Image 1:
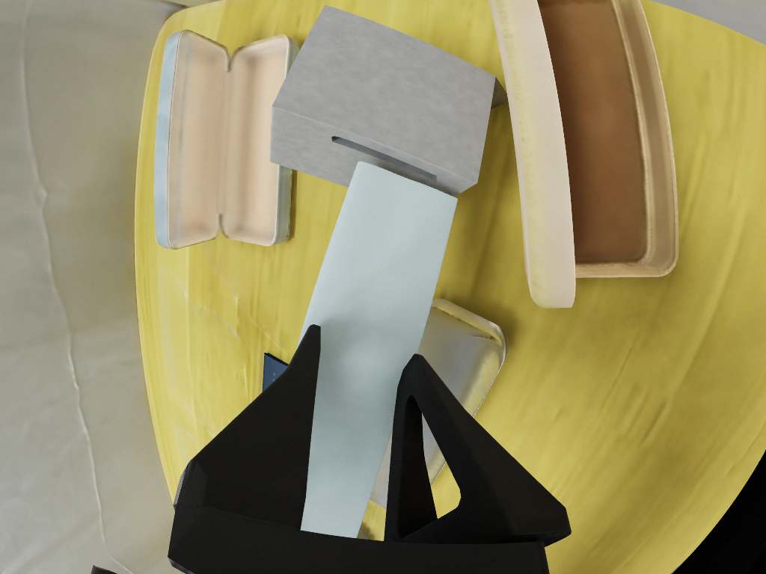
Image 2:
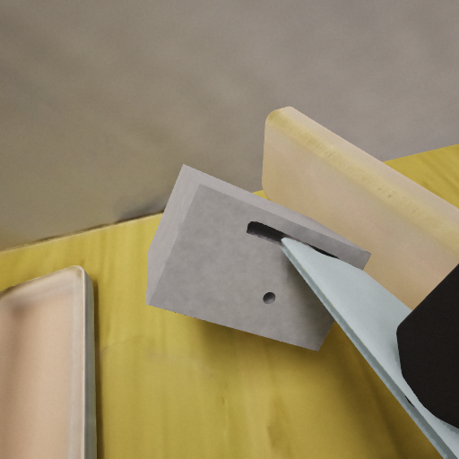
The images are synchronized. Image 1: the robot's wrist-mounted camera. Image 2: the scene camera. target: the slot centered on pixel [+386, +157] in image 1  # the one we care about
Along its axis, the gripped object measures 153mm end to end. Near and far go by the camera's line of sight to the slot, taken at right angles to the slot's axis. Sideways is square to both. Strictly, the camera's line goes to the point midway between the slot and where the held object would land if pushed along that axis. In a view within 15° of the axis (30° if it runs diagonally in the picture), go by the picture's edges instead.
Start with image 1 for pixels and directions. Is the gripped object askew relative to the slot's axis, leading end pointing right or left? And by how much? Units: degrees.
1.0° right
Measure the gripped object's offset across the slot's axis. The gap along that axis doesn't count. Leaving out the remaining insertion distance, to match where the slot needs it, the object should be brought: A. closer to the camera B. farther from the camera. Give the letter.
A
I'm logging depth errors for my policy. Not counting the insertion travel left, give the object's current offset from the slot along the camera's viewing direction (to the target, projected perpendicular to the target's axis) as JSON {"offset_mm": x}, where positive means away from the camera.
{"offset_mm": 2.3}
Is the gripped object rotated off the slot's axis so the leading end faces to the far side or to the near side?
near side
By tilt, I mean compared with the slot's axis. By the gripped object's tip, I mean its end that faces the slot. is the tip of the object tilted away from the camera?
no
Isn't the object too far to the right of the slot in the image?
Yes
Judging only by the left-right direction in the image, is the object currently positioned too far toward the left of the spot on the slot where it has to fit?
No
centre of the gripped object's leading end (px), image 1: [410, 179]
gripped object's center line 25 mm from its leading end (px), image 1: [393, 241]
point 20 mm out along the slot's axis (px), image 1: [372, 204]
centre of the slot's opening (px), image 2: [296, 244]
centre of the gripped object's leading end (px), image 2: [325, 257]
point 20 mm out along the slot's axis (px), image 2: [319, 263]
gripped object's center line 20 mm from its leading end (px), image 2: [351, 283]
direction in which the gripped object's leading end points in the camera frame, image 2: [-0.18, -0.36, 0.92]
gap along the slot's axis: 5.2 mm
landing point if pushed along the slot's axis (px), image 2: [319, 252]
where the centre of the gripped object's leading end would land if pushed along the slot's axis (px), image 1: [413, 168]
